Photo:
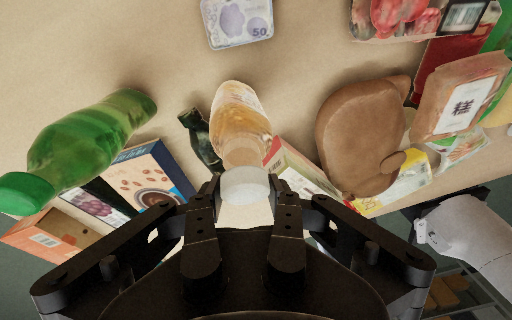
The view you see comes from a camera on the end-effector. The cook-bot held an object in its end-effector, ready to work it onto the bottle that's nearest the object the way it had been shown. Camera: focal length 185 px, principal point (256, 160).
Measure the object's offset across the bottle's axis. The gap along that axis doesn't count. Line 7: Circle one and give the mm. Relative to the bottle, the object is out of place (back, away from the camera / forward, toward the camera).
Back, away from the camera, 8.5 mm
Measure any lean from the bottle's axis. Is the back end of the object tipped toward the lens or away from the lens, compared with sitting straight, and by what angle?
Away from the lens, 21°
